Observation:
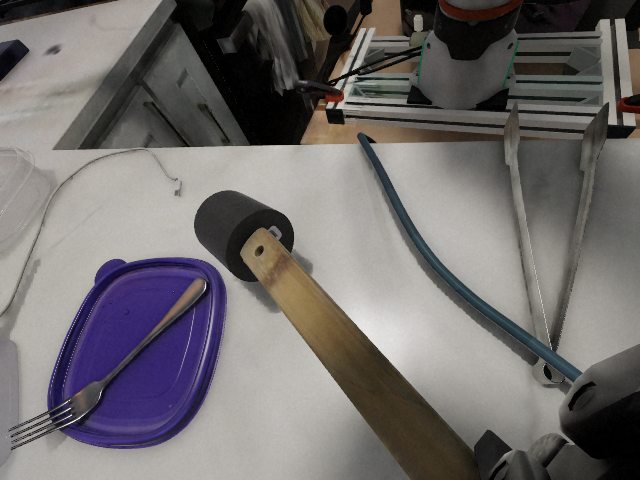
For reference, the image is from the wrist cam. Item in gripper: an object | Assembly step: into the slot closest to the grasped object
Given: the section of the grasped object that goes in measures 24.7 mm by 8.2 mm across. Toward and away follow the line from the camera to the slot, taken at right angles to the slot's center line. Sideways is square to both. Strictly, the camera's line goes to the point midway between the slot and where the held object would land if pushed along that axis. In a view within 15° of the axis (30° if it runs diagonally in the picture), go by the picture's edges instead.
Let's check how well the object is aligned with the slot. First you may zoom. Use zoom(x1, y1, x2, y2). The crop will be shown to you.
zoom(190, 150, 380, 340)
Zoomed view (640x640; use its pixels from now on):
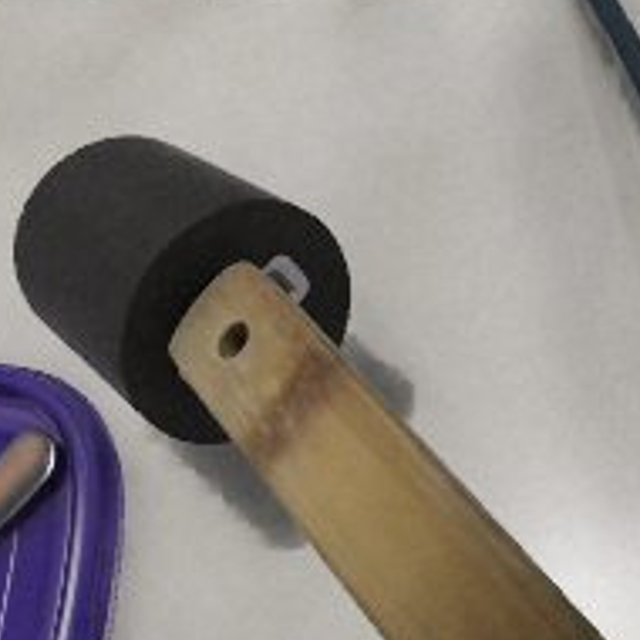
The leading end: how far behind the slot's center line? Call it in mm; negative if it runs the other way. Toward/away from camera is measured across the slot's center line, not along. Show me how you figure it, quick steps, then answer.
Leading end at (209, 304), slot at (245, 326)
Gap along the axis ≈ 3.3 mm
Pushed straight in, it lands at (201, 298)
Its miss has a component of 52.3 px toward the viewer
Scale that way ≈ 3.87 px/mm
Offset = 52.3 / 3.87 = 13.5 mm
Answer: -13.5
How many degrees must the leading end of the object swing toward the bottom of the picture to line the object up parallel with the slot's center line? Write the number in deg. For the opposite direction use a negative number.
9
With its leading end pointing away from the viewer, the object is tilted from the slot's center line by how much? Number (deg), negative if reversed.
1
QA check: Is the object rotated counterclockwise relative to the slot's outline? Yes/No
Yes
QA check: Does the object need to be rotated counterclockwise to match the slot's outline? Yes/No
No
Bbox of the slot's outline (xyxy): [187, 264, 300, 387]
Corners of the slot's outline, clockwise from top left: (274, 264), (300, 293), (217, 387), (187, 360)
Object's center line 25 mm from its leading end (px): (260, 364)
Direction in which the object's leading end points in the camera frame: [-0.55, -0.45, 0.71]
